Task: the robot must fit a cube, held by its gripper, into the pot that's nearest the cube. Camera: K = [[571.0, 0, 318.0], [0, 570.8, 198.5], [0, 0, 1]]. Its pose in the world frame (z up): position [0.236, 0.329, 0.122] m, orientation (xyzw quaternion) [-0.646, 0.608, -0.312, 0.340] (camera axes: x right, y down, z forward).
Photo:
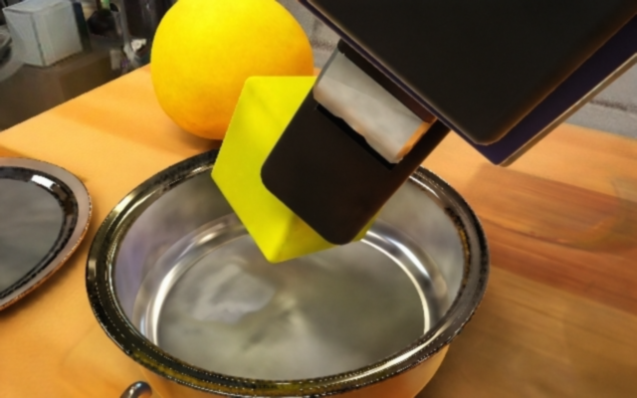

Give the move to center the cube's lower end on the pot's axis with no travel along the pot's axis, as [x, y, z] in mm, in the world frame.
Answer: [4.0, 0.1, 0.0]

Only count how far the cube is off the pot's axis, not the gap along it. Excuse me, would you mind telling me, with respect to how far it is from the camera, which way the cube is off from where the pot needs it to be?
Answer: Too near the camera

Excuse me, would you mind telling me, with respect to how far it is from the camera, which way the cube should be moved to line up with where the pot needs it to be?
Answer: Farther from the camera

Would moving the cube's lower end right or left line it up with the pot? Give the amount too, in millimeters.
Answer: 0.5 mm right

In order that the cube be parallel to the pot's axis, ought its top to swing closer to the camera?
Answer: No

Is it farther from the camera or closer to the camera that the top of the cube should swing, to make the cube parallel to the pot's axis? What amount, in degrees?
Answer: 7° farther

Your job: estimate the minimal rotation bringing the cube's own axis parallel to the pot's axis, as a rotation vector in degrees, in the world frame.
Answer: [-23, 3, 0]

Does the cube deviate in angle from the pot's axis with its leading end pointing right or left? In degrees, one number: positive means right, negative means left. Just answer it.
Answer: -23

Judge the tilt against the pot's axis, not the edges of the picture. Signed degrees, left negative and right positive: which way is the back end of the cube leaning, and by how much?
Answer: +23°

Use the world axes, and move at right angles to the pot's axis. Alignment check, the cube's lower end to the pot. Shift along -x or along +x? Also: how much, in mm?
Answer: 4.0 mm +x

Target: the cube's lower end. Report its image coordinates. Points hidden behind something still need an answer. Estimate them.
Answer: (286, 209)

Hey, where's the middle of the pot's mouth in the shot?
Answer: (289, 231)

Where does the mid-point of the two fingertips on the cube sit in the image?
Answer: (348, 176)

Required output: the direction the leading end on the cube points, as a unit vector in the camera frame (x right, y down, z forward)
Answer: [-0.38, 0.71, 0.59]

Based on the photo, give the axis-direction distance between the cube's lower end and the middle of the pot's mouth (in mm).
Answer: 10.0

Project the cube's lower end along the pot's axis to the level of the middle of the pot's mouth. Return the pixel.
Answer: (288, 241)
